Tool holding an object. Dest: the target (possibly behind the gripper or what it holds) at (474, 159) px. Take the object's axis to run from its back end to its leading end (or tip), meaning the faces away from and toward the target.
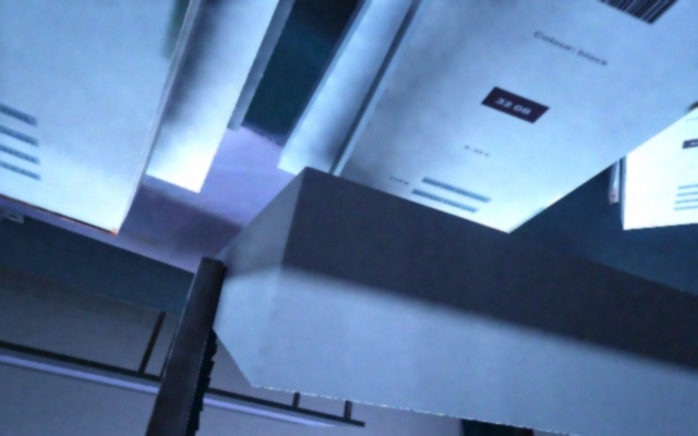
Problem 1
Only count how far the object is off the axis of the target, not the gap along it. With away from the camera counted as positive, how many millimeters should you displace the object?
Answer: 9 mm
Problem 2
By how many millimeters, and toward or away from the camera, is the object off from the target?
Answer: 9 mm toward the camera.
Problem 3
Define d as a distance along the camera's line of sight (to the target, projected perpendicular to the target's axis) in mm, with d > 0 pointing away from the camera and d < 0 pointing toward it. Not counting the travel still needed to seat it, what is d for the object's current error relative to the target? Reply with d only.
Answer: -9
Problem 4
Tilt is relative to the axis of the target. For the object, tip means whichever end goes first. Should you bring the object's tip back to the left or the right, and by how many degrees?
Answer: The left, 6.2°
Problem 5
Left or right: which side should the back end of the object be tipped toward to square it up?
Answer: Right
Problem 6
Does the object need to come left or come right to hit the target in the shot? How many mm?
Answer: Right, 32 mm
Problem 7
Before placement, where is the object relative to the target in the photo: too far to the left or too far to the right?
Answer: It's too far to the left.
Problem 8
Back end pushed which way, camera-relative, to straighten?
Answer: Toward the camera.
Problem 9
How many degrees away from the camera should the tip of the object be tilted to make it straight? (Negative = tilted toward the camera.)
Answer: 15.5°
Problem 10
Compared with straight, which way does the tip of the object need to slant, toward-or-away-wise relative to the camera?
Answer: Away from the camera
